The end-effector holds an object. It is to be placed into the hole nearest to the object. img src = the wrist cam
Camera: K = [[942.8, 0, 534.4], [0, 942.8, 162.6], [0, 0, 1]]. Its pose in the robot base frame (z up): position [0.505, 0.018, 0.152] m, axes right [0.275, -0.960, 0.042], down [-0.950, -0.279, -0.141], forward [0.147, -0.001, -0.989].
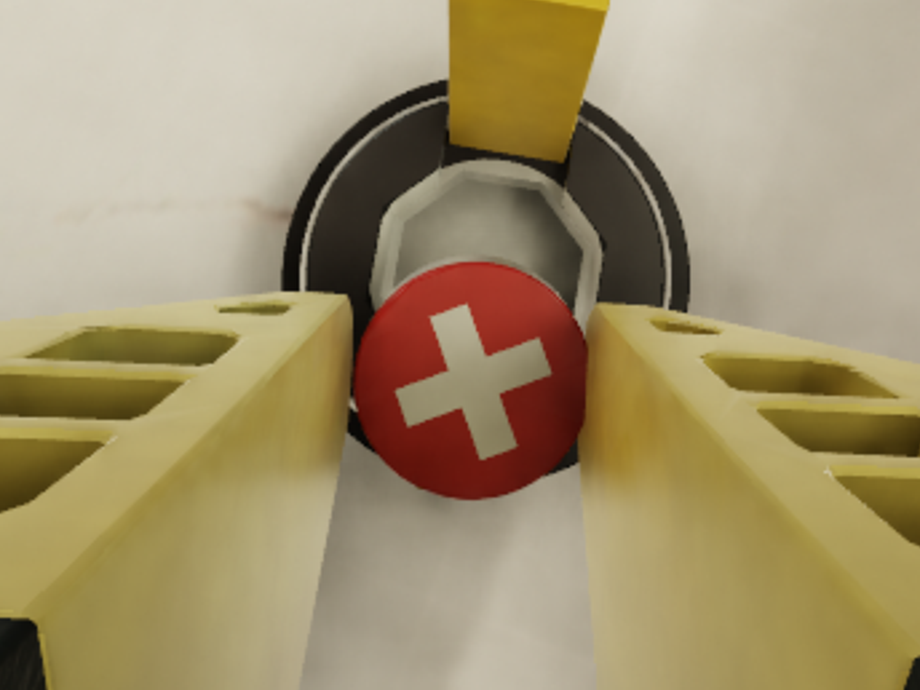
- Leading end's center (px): [473, 363]
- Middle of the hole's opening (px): [484, 287]
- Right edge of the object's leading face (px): [582, 362]
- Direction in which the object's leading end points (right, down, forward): [-0.07, 0.00, 1.00]
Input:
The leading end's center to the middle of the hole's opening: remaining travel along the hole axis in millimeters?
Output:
Can't tell exactly from nearly end-on: roughly 5 to 16 mm. A side view would settle it.
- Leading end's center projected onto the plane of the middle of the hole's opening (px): [475, 356]
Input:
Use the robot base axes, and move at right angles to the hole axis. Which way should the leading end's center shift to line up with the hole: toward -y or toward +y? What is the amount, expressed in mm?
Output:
1.2 mm +y
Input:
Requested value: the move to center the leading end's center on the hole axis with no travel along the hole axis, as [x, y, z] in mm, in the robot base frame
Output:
[7.6, 1.2, 0.0]
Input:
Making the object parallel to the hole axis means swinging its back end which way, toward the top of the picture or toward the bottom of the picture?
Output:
Up
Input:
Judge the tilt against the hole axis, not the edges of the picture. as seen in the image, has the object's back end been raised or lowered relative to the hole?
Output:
it's been lowered.
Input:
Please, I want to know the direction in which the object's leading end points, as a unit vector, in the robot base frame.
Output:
[0.13, 0.06, -0.99]
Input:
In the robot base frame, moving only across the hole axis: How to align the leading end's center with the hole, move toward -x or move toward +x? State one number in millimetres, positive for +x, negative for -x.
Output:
7.6
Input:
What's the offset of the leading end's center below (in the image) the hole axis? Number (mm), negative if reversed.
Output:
7.7
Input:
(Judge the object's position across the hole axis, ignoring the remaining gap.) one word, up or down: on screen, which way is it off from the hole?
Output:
down
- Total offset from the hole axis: 7.7 mm
